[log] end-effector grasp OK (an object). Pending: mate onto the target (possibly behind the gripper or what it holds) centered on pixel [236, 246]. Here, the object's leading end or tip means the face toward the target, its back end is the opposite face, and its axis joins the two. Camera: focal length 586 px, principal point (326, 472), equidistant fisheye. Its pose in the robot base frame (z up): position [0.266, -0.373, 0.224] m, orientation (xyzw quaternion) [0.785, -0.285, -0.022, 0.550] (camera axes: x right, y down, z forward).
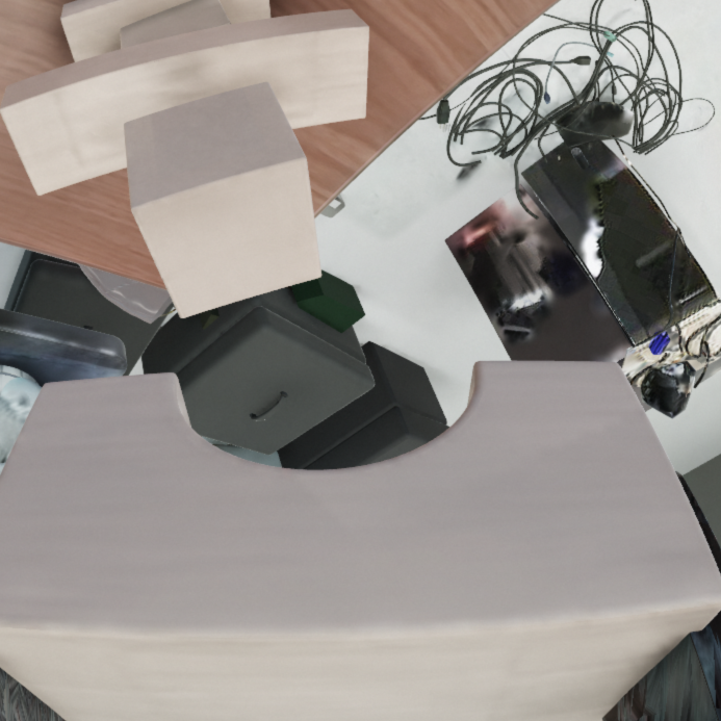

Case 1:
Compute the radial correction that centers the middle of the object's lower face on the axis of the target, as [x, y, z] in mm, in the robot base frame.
[-7.7, -8.3, 0.0]
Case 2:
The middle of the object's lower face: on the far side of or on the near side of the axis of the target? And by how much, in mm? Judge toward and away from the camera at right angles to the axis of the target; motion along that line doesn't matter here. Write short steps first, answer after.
Leading end at (332, 462), target at (236, 246)
Gap along the axis ≈ 49.6 mm
Pushed straight on, it lands at (244, 194)
Its miss has a component of 46.5 px to the near side
Scale that way ≈ 4.37 px/mm
Offset = 46.5 / 4.37 = 10.6 mm
Final answer: near side, 10.6 mm
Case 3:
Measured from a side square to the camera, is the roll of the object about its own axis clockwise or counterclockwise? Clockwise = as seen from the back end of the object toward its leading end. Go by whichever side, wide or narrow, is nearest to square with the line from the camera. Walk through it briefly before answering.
Across its leading end, its midline runs from (84, 471) to (585, 454)
Square to the camera, that would run from (81, 465) to (583, 459)
So it's rolled about 2° counterclockwise
Final answer: counterclockwise
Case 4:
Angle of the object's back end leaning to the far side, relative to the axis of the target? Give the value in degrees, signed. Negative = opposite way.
-19
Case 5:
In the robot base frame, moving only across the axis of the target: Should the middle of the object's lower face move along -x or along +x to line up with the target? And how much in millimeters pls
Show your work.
Move right ≈ -3.9 mm, along [0.92, -0.39, 0.00]
Move to the far side ≈ 10.6 mm, along [-0.39, -0.92, 0.00]
x: -3.9 × 0.92 + 10.6 × -0.39 = -7.7 mm
Final answer: -x, 7.7 mm
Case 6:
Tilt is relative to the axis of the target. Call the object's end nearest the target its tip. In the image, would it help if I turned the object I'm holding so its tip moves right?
No
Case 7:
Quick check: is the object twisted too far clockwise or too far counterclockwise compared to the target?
clockwise
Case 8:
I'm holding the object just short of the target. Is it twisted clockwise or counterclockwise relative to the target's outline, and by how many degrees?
Clockwise, 5 degrees.
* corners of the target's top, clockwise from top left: (128, 209), (308, 156), (324, 279), (180, 322)
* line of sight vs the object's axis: 48°
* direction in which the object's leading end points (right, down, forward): [0.00, -0.75, 0.66]
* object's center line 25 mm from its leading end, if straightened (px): (401, 675)
